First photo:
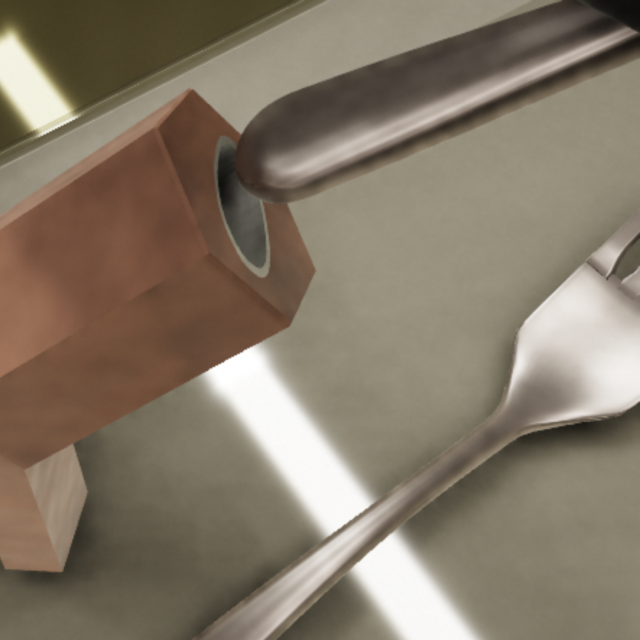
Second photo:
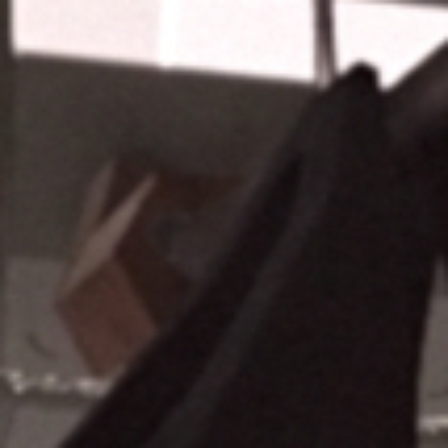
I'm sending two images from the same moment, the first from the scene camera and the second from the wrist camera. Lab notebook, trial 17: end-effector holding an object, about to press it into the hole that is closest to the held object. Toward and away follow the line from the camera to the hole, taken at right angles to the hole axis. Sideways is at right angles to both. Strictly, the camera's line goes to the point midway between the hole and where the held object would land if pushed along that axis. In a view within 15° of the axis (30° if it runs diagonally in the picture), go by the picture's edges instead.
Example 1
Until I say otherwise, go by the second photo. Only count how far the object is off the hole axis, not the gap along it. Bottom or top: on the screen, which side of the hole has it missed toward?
bottom

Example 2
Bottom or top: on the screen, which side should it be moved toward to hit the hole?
top

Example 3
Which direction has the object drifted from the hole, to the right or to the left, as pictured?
It has drifted to the left.

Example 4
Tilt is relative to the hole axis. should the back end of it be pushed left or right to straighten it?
left

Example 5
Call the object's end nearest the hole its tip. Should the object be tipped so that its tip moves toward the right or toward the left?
Its tip should move toward the right.

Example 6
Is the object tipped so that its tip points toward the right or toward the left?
Its tip points toward the left.

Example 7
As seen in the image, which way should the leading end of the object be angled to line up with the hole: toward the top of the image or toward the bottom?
top

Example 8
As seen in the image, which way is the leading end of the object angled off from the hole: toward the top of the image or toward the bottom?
bottom
